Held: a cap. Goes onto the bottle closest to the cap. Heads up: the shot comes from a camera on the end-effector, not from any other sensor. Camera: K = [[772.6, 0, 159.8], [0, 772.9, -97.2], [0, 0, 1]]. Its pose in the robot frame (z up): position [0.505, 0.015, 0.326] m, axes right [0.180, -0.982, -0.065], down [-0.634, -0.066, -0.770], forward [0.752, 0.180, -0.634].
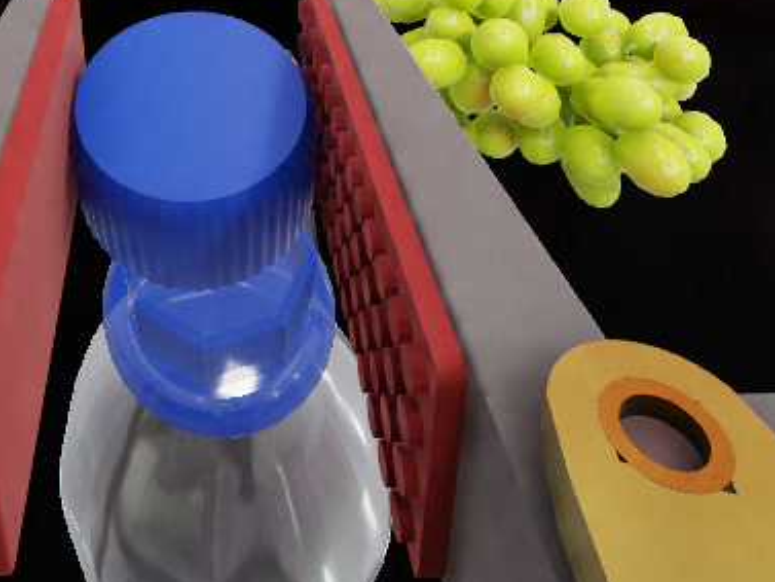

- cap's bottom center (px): [195, 173]
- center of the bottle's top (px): [215, 242]
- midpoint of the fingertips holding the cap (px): [190, 63]
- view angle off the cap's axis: 32.7°
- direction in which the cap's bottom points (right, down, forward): [0.07, 0.79, 0.62]
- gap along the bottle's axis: 3.2 mm
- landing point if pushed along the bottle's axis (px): [196, 186]
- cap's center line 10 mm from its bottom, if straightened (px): [192, 128]
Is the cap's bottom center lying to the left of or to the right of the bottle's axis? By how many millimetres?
2.0 mm left
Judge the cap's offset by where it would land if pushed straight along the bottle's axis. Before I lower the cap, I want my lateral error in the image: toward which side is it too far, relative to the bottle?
The left.
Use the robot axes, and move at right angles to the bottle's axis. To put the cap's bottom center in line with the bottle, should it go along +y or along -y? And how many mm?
3.4 mm -y
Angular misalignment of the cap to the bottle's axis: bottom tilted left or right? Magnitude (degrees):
0.5° right
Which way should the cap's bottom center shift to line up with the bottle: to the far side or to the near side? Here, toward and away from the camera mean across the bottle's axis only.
near side
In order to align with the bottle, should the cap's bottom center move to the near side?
yes
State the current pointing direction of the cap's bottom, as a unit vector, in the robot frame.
[-0.02, -0.01, -1.00]
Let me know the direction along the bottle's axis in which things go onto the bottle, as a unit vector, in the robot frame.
[0.00, 0.00, -1.00]
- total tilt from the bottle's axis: 1.5°
